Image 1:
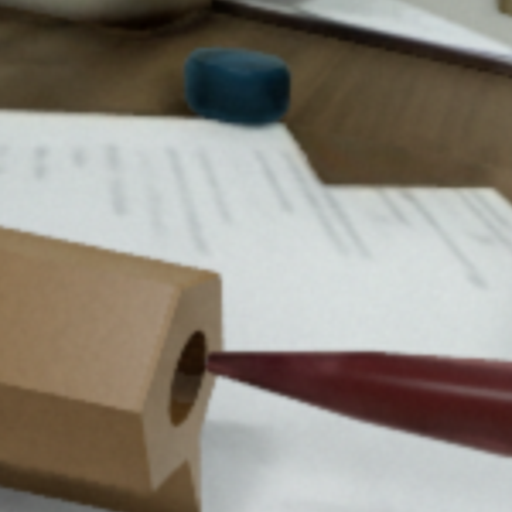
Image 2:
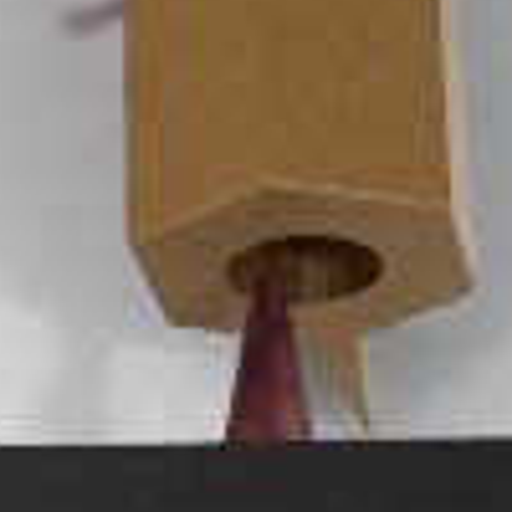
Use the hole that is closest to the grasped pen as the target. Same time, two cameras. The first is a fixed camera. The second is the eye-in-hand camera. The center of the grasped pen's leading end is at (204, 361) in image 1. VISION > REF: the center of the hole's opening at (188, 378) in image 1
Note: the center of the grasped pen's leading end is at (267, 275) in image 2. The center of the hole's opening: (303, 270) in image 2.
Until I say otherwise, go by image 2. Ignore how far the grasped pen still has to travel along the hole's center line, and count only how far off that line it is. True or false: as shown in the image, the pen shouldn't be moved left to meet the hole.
True
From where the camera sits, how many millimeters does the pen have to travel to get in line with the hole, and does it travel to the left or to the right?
2.4 mm, to the right
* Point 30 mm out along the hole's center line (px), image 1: (468, 438)
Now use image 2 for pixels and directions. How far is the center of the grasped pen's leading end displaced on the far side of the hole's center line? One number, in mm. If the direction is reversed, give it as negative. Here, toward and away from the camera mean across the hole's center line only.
-4.4
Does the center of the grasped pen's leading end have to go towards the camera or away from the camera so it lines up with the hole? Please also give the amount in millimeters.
Away, 4.4 mm
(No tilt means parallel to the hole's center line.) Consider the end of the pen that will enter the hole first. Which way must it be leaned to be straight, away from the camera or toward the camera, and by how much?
Toward the camera, 5°
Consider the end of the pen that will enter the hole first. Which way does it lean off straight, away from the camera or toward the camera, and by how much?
Away from the camera, 5°
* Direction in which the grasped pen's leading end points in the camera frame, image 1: [-0.99, -0.15, 0.08]
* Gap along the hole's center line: 2.5 mm
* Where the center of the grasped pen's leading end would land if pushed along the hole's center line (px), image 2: (266, 241)
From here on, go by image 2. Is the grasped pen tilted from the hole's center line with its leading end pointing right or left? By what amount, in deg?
Right, 1 deg
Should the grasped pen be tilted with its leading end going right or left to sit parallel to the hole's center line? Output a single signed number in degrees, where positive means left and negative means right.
+1
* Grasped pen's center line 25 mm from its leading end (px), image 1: (454, 399)
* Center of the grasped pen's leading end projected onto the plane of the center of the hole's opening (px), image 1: (180, 356)
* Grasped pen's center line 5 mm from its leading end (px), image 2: (268, 342)
